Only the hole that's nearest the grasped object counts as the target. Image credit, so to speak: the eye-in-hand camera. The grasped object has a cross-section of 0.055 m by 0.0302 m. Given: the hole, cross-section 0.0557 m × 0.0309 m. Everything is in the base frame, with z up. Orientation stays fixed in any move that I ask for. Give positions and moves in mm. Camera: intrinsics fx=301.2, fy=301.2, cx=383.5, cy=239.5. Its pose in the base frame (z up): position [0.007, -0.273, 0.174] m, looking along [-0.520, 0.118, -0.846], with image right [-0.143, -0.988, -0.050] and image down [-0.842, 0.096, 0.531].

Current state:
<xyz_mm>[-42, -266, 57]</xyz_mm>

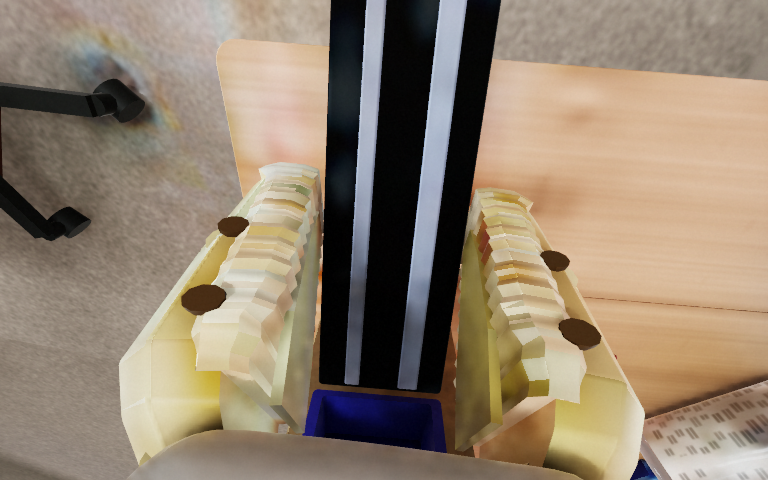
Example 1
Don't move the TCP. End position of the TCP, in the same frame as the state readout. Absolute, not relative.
[-42, -266, 57]

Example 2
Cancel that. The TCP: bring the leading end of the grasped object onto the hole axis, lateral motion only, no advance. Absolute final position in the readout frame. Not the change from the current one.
[-42, -266, 77]
